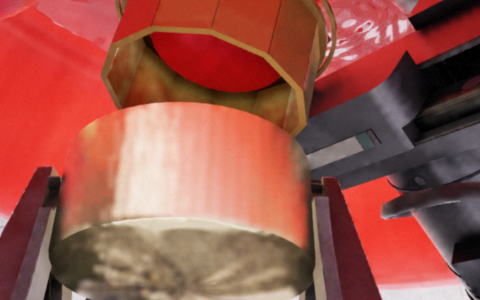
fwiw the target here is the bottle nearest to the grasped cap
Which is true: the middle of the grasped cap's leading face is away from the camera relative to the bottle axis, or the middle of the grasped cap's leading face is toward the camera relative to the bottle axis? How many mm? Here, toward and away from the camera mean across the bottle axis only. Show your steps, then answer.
Leading end at [189, 171], bottle at [203, 101]
Gap along the axis ≈ 12.7 mm
Pushed straight on, it lands at [203, 119]
Its miss has a component of 17.6 px away from the camera
Scale that way ≈ 2.78 px/mm
Offset = 17.6 / 2.78 = 6.3 mm
=> Away, 6.3 mm
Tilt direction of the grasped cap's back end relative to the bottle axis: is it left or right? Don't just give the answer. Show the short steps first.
Leading end at [189, 171]
20 mm back along its center line: [184, 265]
If it were straight, that would be at [163, 263]
The difference has a component of 20.8 px right
At about 5.46 px/mm, that's 20.8 / 5.46 = 3.8 mm
Its back end leans asin(3.8 / 20) = 11° that way, so its leading end points left
=> Right
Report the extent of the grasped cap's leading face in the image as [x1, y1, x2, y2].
[66, 100, 308, 222]
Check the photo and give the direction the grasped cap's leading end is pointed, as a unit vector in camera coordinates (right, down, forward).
[0.01, -0.87, 0.49]
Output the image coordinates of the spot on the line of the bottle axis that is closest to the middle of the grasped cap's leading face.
[187, 154]
